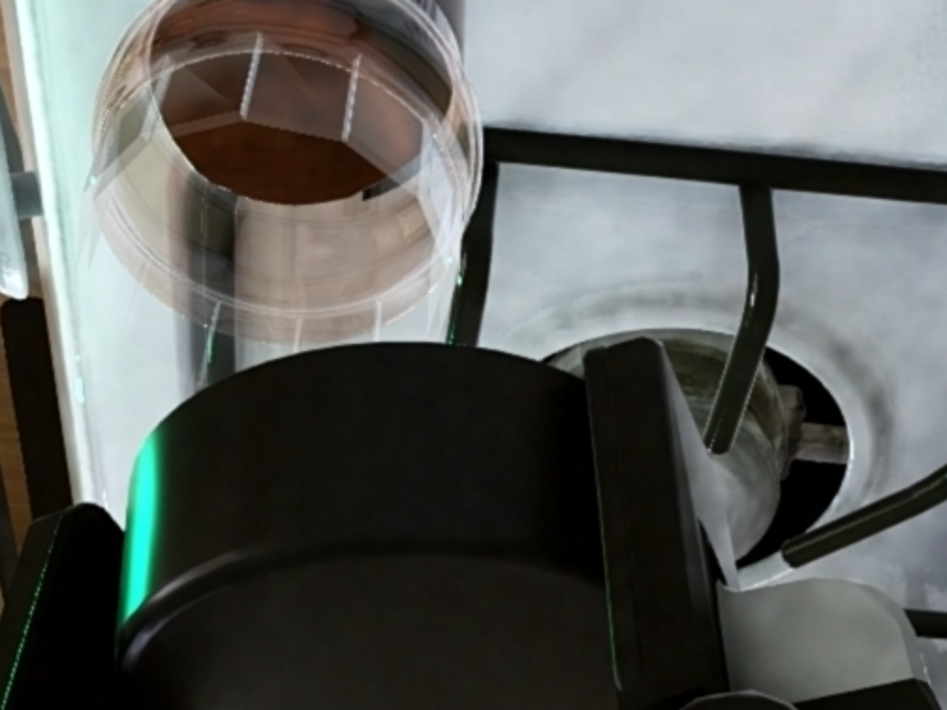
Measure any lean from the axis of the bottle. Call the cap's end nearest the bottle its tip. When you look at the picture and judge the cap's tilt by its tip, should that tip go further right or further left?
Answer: The tip should go further right.
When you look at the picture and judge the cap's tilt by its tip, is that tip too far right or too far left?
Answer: The tip is too far left.
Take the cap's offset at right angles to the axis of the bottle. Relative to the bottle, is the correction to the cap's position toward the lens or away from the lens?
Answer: Away from the lens
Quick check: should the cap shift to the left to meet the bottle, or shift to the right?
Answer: It should shift to the left.
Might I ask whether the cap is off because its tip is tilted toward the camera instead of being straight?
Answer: Yes
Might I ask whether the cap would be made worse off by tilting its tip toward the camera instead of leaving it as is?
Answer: Yes
